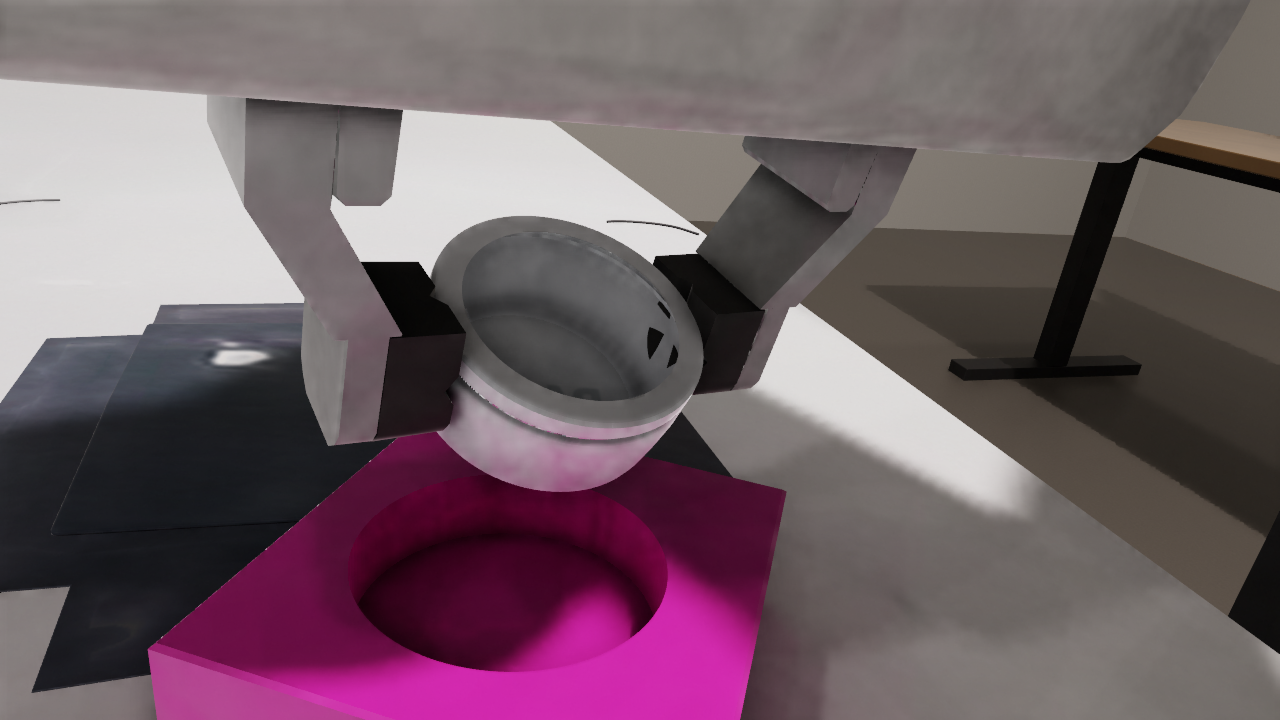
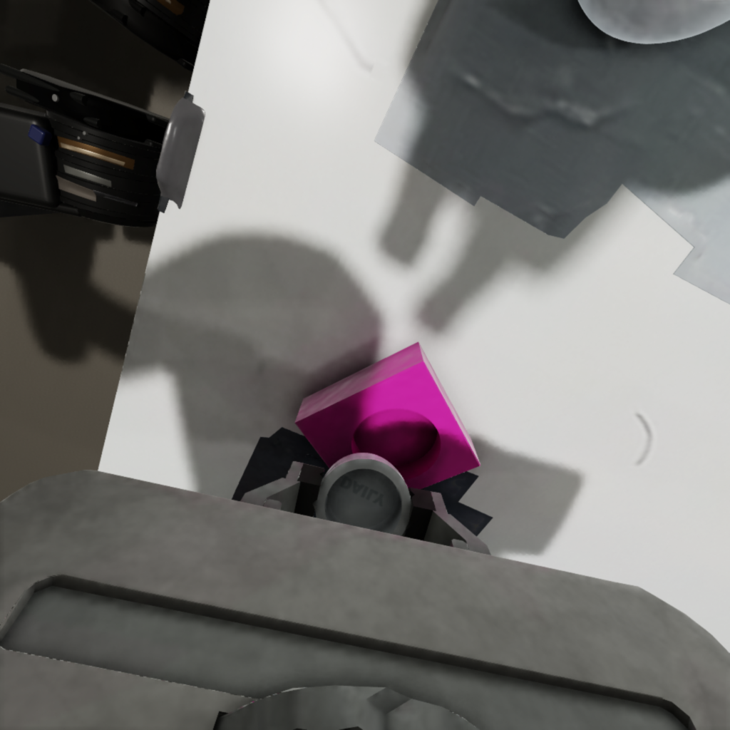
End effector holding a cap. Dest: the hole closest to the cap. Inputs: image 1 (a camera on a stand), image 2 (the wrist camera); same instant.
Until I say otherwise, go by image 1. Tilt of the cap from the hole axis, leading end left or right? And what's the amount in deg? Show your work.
Leading end at x=535, y=393
10 mm back along its center line: x=555, y=351
If it were straight, that would be at x=539, y=333
The difference has a component of 16.4 px right
At about 6.77 px/mm, that's 16.4 / 6.77 = 2.4 mm
Its rear end leans asin(2.4 / 10) = 14° that way, so its leading end points left
=> 14 deg left
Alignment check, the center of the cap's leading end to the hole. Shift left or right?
left
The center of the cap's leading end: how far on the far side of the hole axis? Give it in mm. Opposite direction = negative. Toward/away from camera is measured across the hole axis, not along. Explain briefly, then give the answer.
Image 1: leading end at x=535, y=393, hole at x=512, y=556
Image 2: leading end at x=362, y=492, hole at x=395, y=446
Let g be the gap along the axis, d the offset away from image 1's camera, and s the offset to the right in image 1
s ≈ 1.3 mm
In image 1 it looks 24.7 mm out along the axis: 0.8 g + 0.6 d = 24.7
In image 2 it looks -17.1 mm across the axis (right is positive): -0.72 d - 0.7 s = -17.1
Solving: g = 14.0 mm, d = 22.5 mm
=> 22.5
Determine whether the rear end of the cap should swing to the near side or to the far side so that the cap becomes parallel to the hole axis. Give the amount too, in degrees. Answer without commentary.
23 deg to the far side
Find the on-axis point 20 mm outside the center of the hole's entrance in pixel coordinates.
x=522, y=427
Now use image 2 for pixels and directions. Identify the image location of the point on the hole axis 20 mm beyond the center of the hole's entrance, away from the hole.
x=397, y=475
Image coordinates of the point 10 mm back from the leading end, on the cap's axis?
x=362, y=500
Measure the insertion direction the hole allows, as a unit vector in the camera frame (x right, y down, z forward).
[0.03, -0.43, 0.90]
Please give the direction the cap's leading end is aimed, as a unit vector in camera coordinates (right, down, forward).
[-0.04, 0.02, 1.00]
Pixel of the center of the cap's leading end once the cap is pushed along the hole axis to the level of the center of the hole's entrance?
x=363, y=472
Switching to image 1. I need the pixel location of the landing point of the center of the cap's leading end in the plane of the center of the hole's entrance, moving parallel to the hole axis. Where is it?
x=528, y=471
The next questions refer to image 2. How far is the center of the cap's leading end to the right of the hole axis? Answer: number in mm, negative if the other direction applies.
-16.0
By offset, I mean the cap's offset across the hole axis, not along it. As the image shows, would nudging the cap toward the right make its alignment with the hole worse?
No
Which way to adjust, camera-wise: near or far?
Near.
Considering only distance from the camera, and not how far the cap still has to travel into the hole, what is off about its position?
It is too far from the camera
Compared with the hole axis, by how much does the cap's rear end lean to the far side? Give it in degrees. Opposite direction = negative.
-27
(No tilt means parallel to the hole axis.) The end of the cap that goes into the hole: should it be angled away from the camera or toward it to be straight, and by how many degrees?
Toward the camera, 27°
